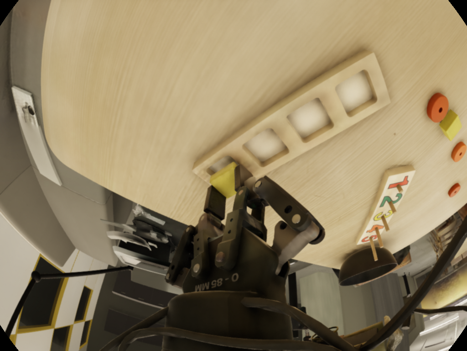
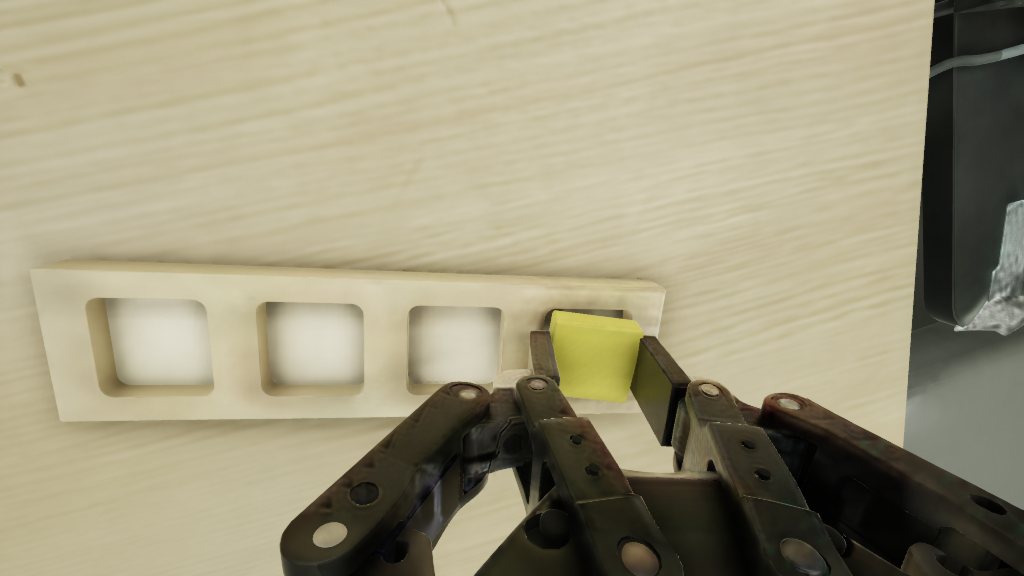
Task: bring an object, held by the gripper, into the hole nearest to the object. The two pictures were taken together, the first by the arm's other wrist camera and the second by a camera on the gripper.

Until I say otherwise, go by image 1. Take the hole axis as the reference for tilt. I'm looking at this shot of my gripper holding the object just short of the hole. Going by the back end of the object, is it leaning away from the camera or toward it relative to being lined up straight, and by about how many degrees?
Toward the camera, 8°
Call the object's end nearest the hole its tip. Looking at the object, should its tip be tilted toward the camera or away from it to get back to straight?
toward
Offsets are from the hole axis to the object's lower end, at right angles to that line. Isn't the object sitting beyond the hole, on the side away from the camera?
Yes
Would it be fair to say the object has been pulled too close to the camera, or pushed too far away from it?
pushed
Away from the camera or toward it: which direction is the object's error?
Away from the camera.
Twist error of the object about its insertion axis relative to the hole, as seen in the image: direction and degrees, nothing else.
clockwise 4°
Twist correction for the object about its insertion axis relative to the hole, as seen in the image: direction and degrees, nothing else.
counterclockwise 4°
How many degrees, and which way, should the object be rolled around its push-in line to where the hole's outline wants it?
4° counterclockwise.
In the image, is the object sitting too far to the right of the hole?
Yes
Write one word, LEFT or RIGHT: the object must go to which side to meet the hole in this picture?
LEFT
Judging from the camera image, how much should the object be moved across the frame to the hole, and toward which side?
3.7 mm toward the left
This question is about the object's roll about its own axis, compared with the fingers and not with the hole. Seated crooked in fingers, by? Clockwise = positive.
+6°
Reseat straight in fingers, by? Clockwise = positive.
-6°
